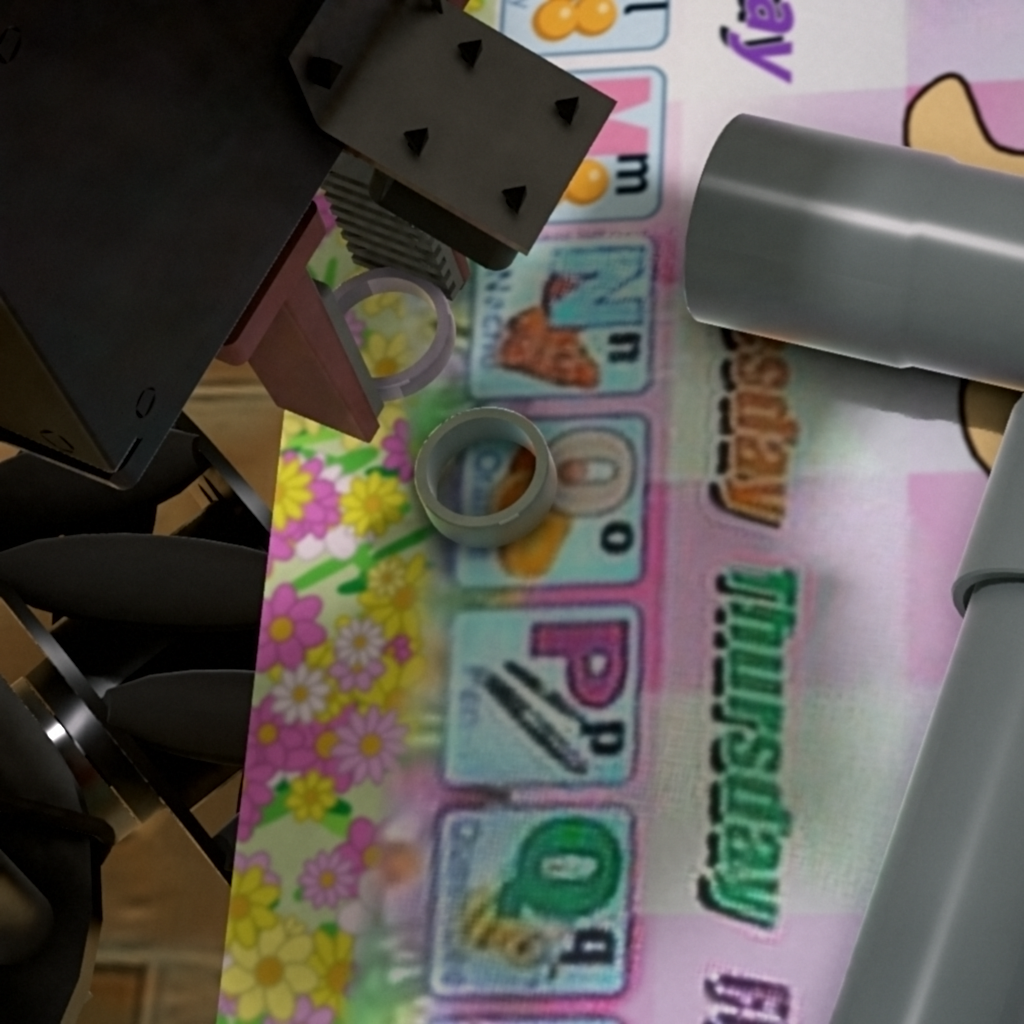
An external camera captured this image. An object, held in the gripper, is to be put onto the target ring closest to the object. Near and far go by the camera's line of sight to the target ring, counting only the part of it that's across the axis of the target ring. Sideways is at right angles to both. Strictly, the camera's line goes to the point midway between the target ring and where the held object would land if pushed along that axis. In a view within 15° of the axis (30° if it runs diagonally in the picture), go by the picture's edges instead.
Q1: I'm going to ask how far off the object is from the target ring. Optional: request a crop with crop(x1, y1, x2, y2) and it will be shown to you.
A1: crop(260, 170, 640, 550)
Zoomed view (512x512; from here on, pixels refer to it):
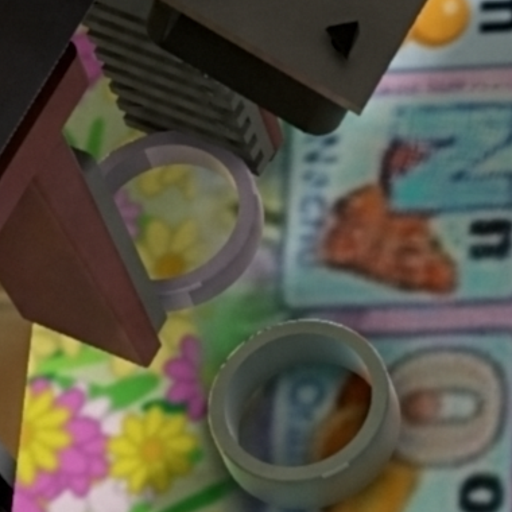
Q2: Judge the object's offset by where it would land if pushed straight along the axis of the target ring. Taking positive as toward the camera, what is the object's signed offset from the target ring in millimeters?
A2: -11.9 mm
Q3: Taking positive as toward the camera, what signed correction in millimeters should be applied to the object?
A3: +11.9 mm
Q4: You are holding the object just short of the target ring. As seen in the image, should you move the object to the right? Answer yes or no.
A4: Yes
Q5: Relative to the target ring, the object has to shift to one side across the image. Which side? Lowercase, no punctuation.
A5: right
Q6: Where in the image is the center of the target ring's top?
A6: (298, 399)
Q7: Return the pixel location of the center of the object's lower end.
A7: (171, 230)
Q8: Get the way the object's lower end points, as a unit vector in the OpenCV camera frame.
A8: [0.18, 0.45, 0.88]
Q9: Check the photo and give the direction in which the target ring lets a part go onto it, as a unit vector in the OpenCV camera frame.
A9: [0.19, 0.45, 0.87]
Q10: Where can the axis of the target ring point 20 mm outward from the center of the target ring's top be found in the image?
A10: (266, 327)
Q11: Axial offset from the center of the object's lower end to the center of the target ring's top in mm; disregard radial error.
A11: 31.4 mm
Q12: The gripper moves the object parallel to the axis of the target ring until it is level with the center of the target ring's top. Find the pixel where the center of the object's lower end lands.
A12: (224, 347)
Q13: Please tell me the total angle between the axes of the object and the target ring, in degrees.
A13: 1
